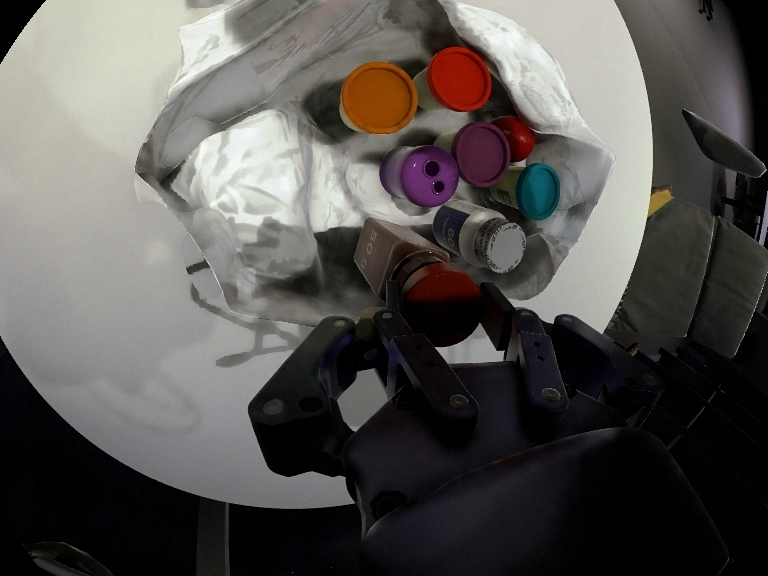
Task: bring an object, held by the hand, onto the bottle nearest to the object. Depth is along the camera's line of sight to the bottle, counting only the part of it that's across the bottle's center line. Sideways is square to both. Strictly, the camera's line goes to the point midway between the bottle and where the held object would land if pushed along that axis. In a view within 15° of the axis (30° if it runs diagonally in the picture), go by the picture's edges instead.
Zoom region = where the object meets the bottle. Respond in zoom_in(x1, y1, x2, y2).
zoom_in(390, 230, 510, 350)
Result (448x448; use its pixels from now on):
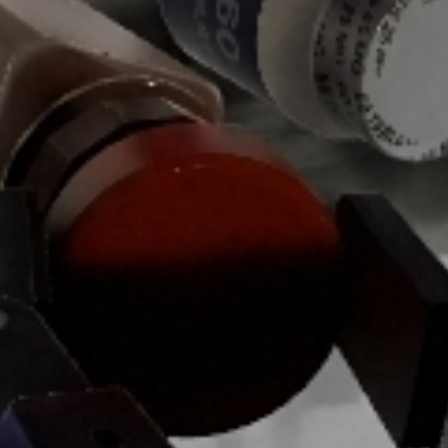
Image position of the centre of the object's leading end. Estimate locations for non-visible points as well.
[183, 265]
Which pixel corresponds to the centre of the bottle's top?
[151, 231]
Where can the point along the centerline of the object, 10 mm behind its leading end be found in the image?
[195, 293]
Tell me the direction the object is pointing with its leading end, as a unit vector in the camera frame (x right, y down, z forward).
[0.00, -0.35, 0.94]
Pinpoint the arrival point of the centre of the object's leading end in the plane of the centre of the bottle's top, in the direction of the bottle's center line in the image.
[151, 234]
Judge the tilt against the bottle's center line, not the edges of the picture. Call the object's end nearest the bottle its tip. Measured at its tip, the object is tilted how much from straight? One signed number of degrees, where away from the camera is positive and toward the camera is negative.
+14°
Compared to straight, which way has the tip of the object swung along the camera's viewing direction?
Away from the camera
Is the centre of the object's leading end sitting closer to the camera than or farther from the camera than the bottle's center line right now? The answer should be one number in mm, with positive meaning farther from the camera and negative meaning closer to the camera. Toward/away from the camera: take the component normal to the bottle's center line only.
0.4
